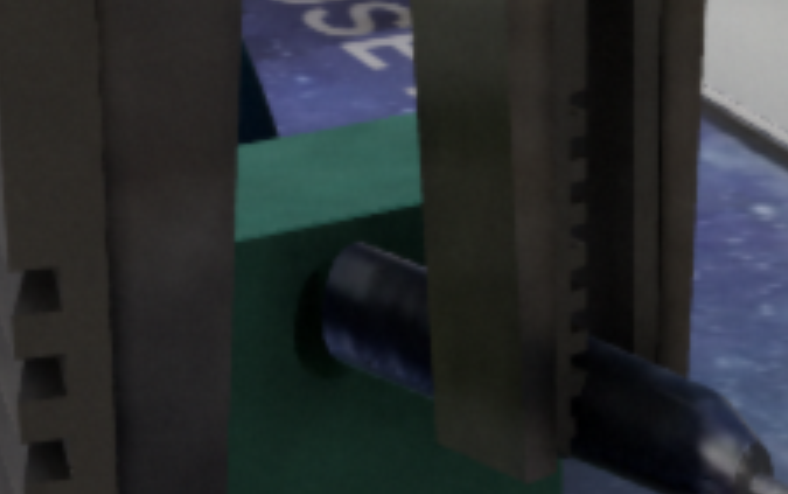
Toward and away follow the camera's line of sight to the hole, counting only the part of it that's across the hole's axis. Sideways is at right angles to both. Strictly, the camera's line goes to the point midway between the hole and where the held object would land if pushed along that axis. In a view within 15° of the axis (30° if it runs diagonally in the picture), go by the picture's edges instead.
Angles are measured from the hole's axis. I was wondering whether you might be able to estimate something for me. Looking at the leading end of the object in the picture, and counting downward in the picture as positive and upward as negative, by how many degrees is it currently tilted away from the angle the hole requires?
+8°

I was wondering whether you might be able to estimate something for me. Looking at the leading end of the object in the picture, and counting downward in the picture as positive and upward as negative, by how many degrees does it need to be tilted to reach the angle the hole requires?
-8°

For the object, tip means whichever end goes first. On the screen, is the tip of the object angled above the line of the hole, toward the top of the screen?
No

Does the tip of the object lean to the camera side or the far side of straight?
It leans to the camera side, by 9°.

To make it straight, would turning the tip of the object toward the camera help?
No

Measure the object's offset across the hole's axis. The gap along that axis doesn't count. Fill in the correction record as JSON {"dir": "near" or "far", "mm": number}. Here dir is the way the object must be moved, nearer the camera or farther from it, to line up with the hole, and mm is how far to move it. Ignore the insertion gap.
{"dir": "far", "mm": 4.7}

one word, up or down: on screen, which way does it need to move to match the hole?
down

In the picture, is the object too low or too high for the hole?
It's too high in the picture.
